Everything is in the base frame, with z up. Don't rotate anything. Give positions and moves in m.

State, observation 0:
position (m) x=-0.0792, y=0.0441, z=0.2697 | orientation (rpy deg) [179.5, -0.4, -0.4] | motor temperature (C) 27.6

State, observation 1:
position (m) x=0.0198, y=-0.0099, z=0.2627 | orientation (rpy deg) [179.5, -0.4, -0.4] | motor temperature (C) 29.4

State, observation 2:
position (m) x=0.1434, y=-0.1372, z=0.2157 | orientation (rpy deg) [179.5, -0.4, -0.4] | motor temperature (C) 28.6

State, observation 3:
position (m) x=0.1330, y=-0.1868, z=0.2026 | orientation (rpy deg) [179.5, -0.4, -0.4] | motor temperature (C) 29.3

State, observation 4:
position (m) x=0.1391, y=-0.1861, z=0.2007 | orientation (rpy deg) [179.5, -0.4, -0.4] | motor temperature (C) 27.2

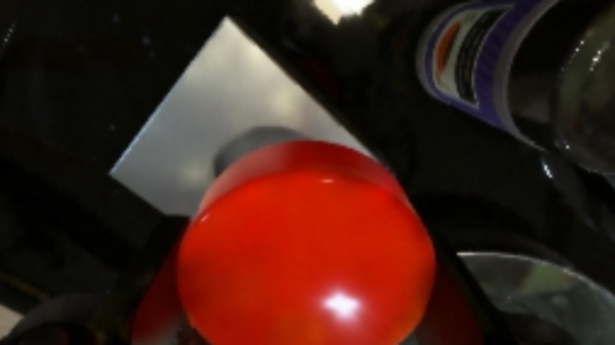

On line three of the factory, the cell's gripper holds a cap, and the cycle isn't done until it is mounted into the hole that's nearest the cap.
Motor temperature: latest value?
27.2 C

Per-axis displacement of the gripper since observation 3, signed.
x=0.0061, y=0.0007, z=-0.0019

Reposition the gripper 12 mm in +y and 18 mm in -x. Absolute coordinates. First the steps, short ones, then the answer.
Now at x=0.1391, y=-0.1861, z=0.2007
Move by x=-0.0180, y=0.0120, z=0.0000
x: 0.1391 - 0.0180 = 0.1211
y: -0.1861 + 0.0120 = -0.1741
z: 0.2007 + 0.0000 = 0.2007
Answer: x=0.1211, y=-0.1741, z=0.2007
